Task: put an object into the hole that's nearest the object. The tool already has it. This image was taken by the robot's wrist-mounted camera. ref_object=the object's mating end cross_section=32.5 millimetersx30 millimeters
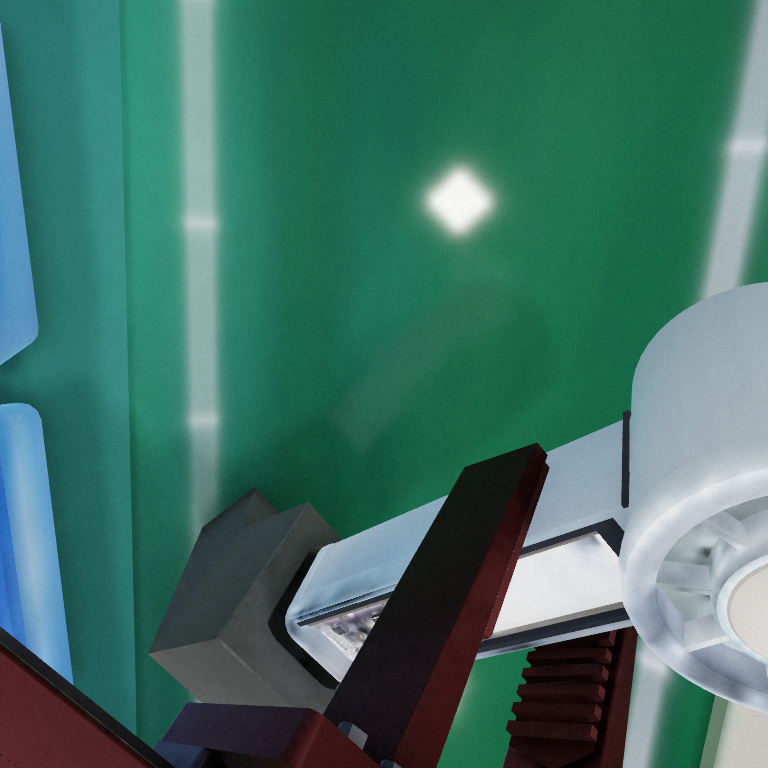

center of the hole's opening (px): [324, 613]
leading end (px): [336, 612]
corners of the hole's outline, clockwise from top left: [317, 538], [376, 602], [333, 696], [262, 626]
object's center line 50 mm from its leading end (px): [465, 569]
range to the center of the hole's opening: 19.7 cm
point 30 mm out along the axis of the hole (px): [395, 598]
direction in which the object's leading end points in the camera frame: [-0.70, 0.43, 0.57]
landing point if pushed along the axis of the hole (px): [327, 614]
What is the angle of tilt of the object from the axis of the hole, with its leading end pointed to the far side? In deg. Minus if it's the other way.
-1
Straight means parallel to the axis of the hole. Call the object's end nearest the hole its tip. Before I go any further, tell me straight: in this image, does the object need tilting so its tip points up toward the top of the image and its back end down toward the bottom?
Yes
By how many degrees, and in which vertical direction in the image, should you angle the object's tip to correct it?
4° up
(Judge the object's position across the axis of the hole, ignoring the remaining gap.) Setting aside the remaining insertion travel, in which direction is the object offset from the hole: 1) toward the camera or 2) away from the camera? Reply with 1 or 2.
2
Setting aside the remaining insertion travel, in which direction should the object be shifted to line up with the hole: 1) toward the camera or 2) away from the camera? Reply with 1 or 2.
1
